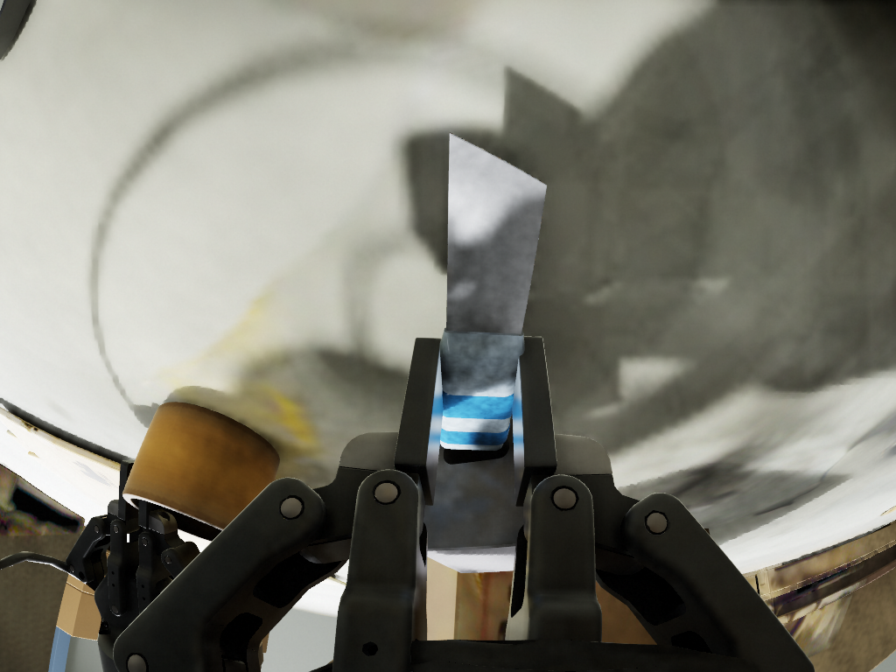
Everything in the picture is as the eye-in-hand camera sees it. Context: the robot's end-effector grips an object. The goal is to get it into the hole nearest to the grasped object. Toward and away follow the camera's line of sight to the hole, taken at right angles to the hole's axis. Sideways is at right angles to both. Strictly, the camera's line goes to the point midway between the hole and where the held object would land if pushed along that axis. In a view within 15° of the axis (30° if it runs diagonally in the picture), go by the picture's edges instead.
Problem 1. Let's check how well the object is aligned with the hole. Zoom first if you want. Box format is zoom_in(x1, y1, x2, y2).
zoom_in(200, 180, 550, 530)
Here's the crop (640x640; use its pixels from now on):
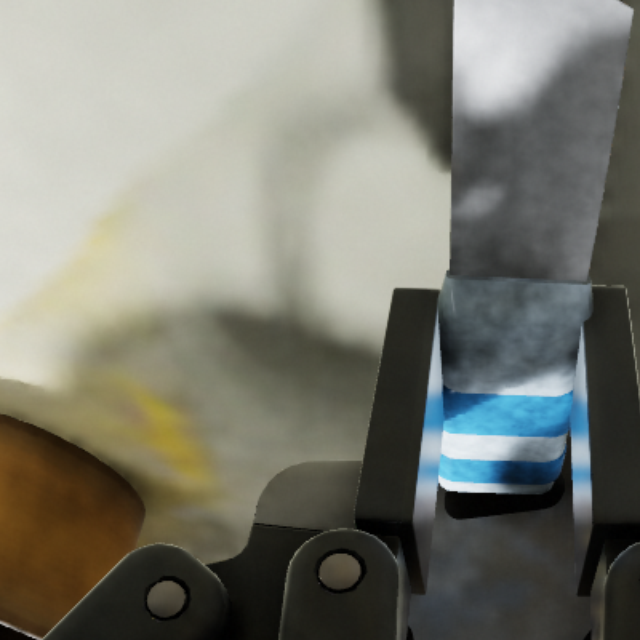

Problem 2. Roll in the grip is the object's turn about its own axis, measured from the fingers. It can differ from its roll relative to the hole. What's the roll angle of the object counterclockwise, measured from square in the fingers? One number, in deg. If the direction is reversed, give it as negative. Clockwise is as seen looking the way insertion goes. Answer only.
+1

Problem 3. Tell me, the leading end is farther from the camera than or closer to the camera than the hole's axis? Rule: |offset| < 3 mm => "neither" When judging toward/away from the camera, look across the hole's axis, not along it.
neither

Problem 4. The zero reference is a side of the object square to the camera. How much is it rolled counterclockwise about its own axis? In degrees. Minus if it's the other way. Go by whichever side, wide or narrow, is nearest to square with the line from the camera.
+5

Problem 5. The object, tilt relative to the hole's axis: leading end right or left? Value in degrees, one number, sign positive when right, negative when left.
-19

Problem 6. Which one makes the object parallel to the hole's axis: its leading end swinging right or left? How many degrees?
Right, 19°
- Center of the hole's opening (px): (503, 493)
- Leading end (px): (495, 483)
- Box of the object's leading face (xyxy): [441, 469, 548, 497]
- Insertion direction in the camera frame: [0.35, 0.64, 0.69]
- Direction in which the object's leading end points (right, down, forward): [-0.01, 0.71, 0.71]
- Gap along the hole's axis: 3.7 mm
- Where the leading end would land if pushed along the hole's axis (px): (501, 491)
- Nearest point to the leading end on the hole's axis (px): (497, 484)
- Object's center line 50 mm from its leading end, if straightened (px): (382, 317)
